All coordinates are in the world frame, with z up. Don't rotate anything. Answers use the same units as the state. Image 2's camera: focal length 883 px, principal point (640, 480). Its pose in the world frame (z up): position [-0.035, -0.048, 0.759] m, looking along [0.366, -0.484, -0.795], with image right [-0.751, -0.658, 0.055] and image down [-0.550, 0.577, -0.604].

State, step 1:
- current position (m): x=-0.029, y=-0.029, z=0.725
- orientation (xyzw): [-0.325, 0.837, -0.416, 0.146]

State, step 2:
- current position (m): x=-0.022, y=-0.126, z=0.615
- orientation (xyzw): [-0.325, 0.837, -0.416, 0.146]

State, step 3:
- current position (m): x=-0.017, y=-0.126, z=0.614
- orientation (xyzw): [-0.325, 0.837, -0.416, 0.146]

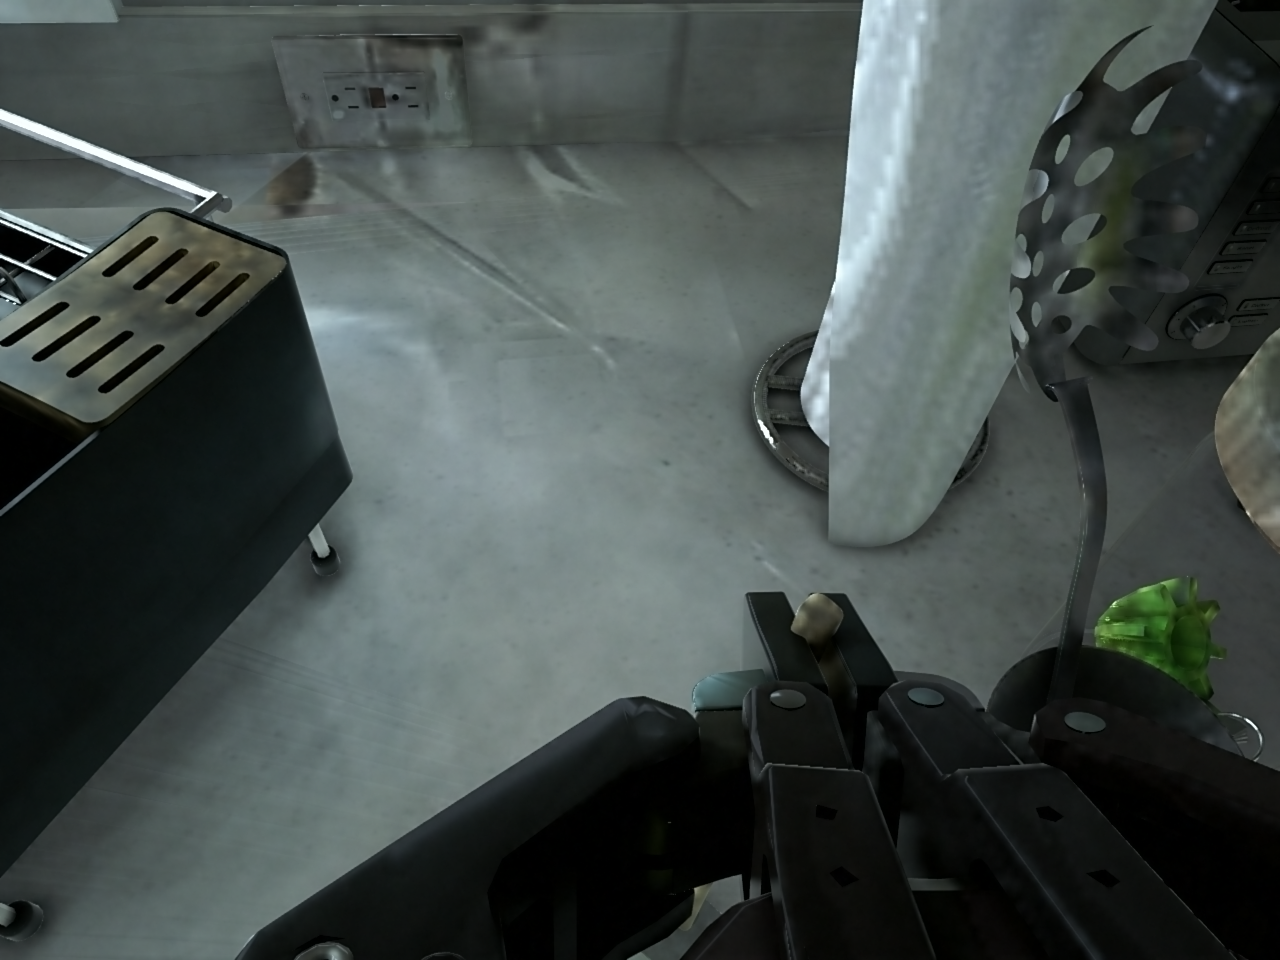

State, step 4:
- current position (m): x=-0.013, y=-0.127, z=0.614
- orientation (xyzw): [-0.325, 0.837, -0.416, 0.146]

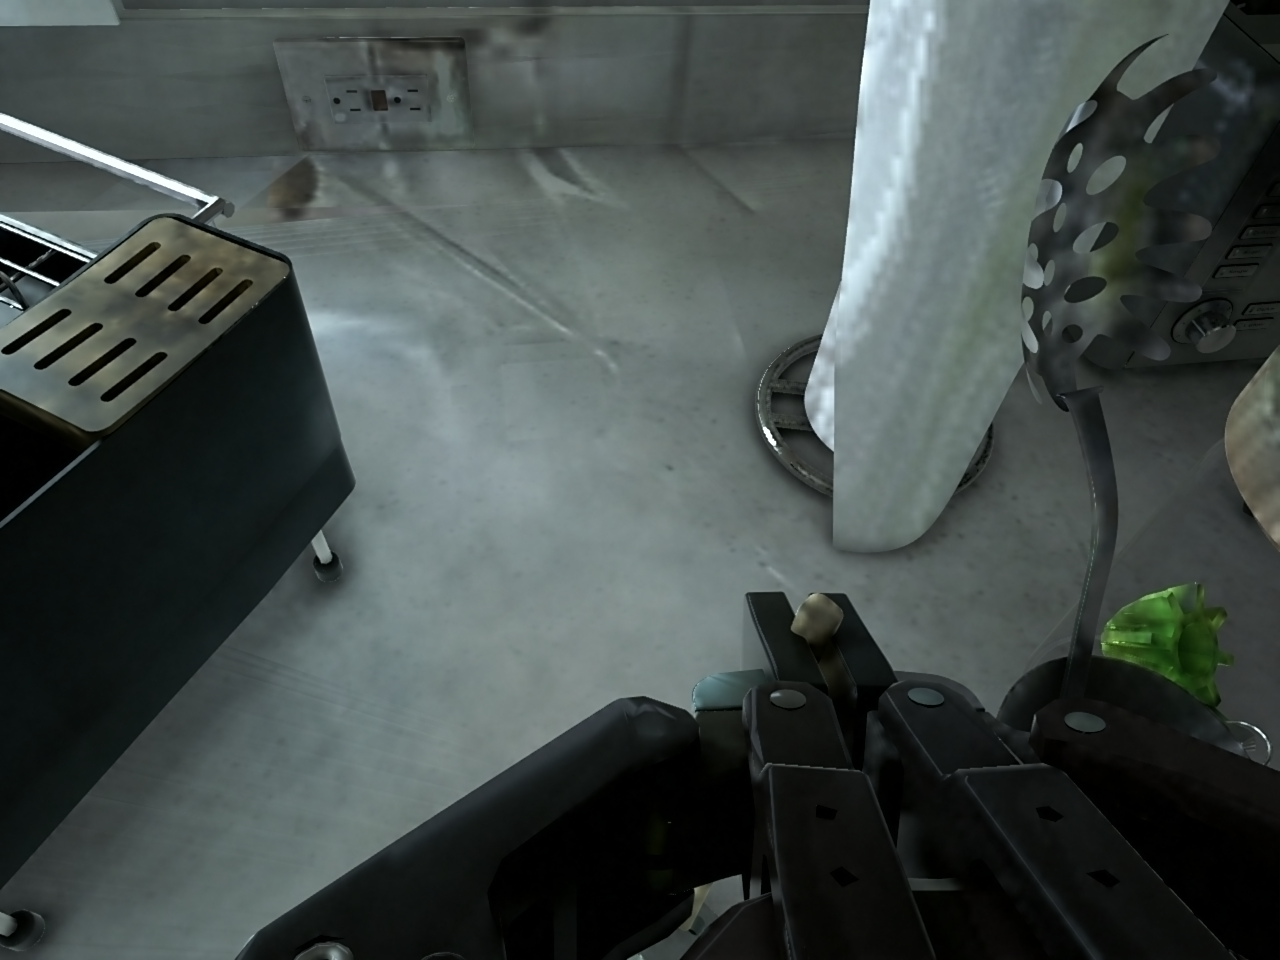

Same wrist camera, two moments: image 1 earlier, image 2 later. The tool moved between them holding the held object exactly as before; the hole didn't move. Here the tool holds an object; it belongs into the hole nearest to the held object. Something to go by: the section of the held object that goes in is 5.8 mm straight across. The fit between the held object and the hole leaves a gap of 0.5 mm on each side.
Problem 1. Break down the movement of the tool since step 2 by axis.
x=0.009, y=-0.001, z=-0.001
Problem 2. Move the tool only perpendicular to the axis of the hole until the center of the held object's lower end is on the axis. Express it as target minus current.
x=-0.004, y=-0.004, z=0.000
